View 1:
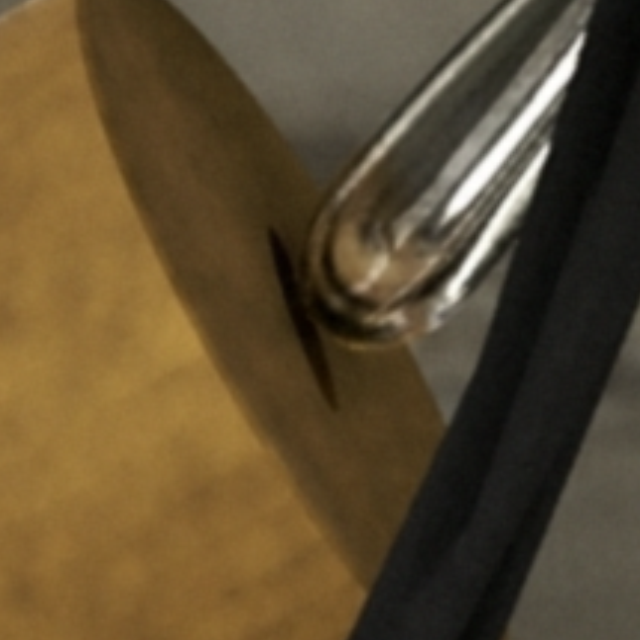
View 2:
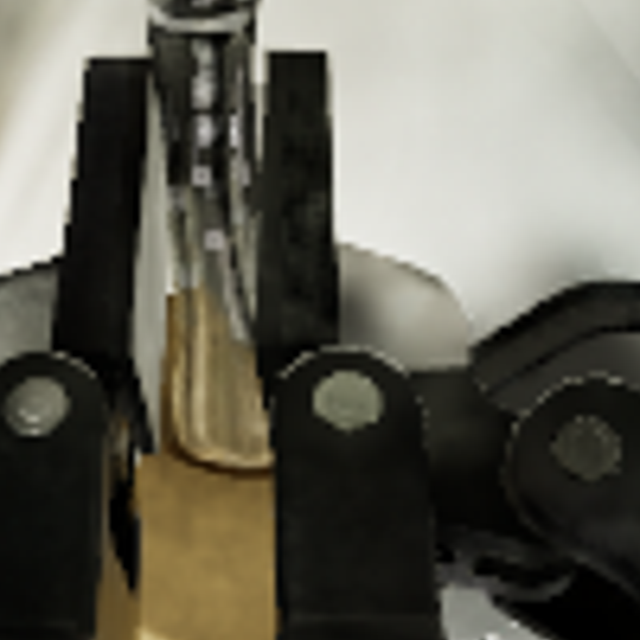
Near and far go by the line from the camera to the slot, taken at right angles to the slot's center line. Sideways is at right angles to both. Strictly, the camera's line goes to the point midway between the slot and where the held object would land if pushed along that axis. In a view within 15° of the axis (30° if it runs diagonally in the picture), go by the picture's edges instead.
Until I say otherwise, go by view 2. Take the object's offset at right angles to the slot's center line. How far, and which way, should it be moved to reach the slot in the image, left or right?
3 mm left
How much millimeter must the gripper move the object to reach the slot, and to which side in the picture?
3 mm to the left
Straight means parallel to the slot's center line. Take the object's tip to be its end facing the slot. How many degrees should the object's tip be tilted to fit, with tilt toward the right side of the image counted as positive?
-14°
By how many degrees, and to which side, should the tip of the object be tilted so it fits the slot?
14° to the left
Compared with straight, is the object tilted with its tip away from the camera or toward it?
It's tilted with its tip away from the camera.
